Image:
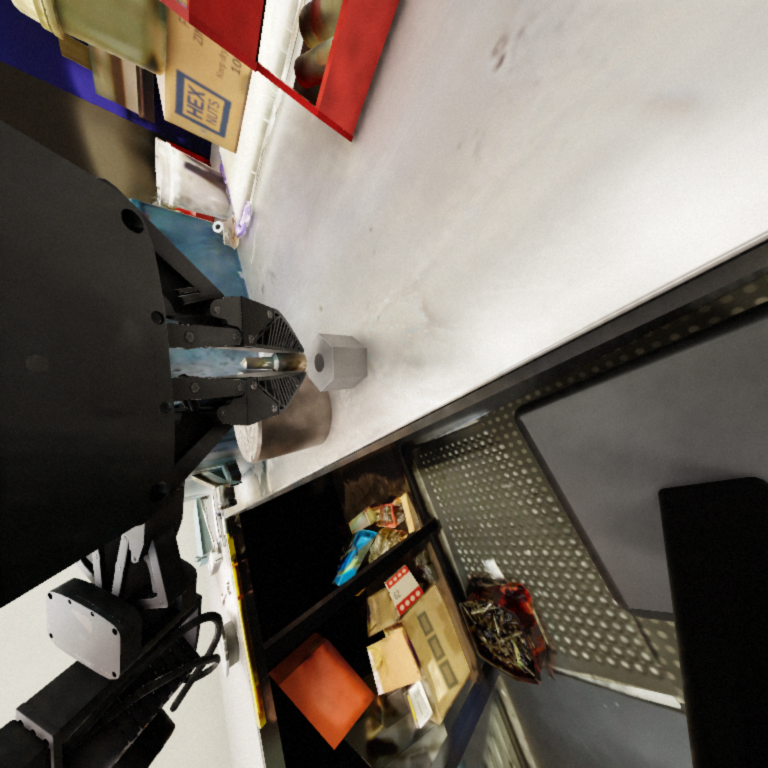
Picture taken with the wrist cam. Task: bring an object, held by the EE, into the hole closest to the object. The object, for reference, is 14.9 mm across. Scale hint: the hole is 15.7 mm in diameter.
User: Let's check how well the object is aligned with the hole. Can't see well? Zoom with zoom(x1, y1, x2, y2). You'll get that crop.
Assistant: zoom(200, 280, 350, 430)
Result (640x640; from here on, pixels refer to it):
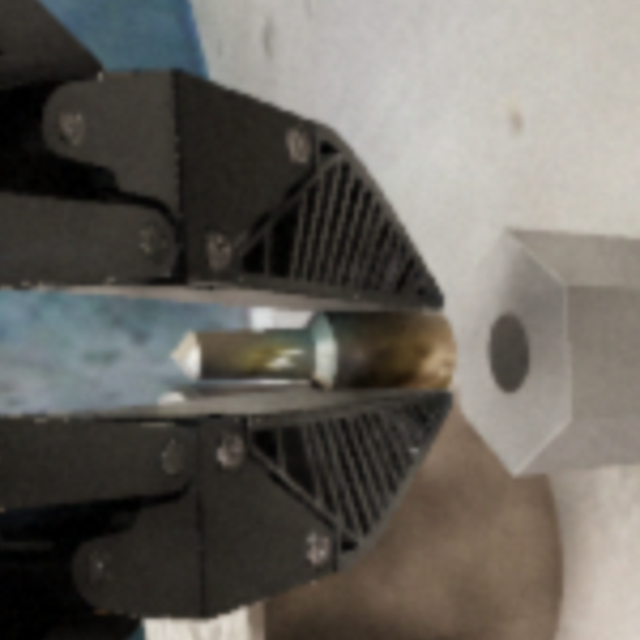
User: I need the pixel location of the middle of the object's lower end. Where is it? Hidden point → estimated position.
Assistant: [438, 350]
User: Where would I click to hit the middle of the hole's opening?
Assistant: [508, 353]
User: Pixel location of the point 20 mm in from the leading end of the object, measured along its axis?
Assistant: [329, 353]
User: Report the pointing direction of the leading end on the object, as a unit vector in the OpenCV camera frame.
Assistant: [0.73, -0.08, 0.68]
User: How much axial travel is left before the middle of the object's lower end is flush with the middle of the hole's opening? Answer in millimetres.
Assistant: 12.7 mm
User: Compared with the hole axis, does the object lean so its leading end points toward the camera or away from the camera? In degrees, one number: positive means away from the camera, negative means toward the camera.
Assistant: -1
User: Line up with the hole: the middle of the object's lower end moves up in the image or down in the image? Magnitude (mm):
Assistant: 0.6 mm down
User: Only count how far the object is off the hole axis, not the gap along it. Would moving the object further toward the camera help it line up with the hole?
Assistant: Yes
